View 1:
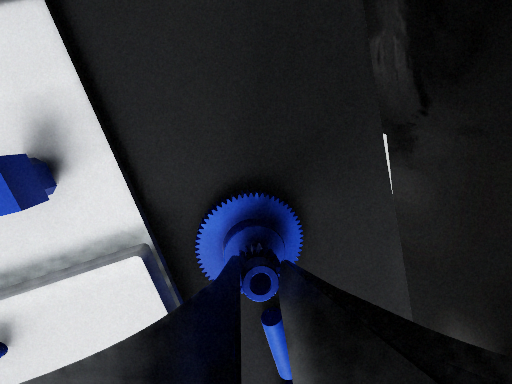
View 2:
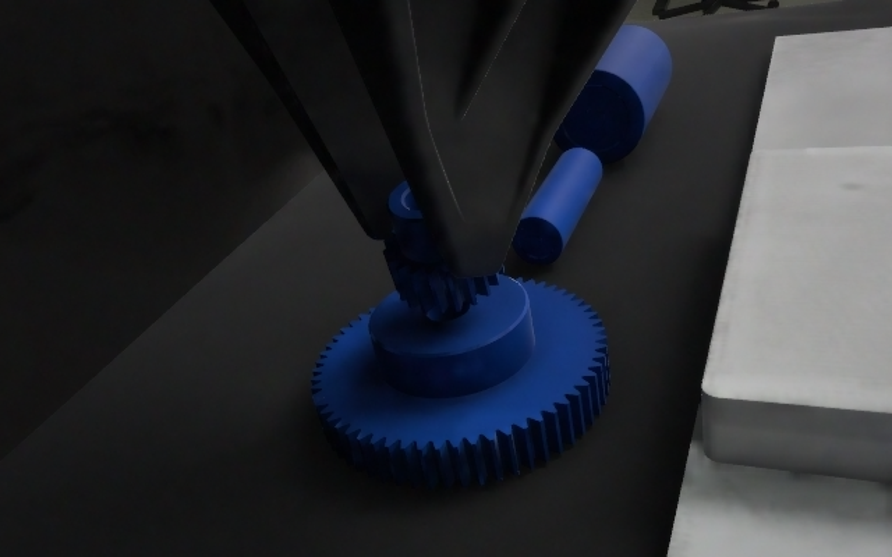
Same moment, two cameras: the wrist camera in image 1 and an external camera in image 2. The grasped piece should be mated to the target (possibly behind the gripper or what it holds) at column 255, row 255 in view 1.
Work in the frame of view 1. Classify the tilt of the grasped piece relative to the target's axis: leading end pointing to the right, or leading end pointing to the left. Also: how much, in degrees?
right, 1°
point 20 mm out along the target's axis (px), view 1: (264, 277)
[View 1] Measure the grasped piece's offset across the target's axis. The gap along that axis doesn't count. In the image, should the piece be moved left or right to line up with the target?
Right
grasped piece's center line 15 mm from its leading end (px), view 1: (259, 278)
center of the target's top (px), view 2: (447, 308)
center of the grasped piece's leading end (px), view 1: (255, 265)
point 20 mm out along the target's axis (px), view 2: (429, 221)
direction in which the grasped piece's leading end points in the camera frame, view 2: [0.22, 0.74, 0.64]
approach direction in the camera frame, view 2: [0.18, 0.87, 0.46]
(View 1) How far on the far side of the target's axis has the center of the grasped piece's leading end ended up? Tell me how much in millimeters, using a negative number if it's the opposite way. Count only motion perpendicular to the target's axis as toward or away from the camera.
1
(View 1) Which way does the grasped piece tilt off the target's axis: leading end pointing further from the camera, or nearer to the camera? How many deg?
further, 13°
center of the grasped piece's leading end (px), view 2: (449, 275)
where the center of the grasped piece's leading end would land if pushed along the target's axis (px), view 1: (253, 257)
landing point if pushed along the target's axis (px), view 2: (456, 306)
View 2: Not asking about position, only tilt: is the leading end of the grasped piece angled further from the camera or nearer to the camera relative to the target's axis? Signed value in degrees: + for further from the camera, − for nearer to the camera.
12
